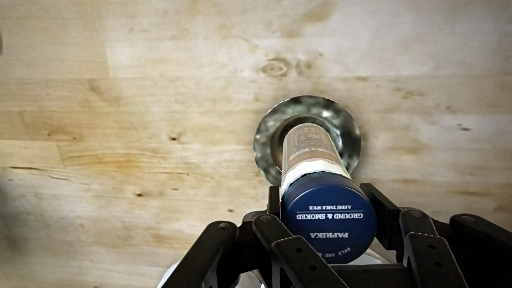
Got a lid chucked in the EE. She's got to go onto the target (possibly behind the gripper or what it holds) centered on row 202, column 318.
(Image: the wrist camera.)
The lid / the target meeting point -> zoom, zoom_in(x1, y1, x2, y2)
zoom_in(220, 128, 380, 288)
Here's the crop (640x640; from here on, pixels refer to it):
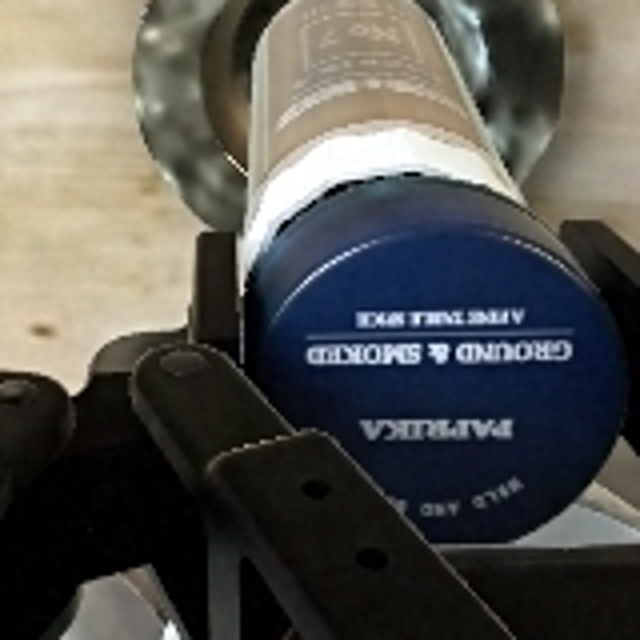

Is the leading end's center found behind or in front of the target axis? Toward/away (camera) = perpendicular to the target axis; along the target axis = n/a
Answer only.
behind

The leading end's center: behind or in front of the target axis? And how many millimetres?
behind, 3.4 mm
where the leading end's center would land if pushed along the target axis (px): [406, 317]

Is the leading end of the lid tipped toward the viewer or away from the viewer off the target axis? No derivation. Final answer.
away
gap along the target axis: 5.9 mm
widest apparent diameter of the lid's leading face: 357 px
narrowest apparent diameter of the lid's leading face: 314 px
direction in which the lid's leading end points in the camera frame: [0.04, -0.26, 0.97]
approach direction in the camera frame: [0.10, -0.33, 0.94]

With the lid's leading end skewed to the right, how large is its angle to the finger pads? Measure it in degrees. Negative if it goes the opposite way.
1
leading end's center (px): [411, 340]
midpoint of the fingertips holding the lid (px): [393, 273]
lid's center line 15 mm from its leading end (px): [434, 397]

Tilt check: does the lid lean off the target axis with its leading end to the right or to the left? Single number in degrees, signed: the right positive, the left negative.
-5

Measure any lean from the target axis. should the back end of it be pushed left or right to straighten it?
left
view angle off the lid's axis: 32°
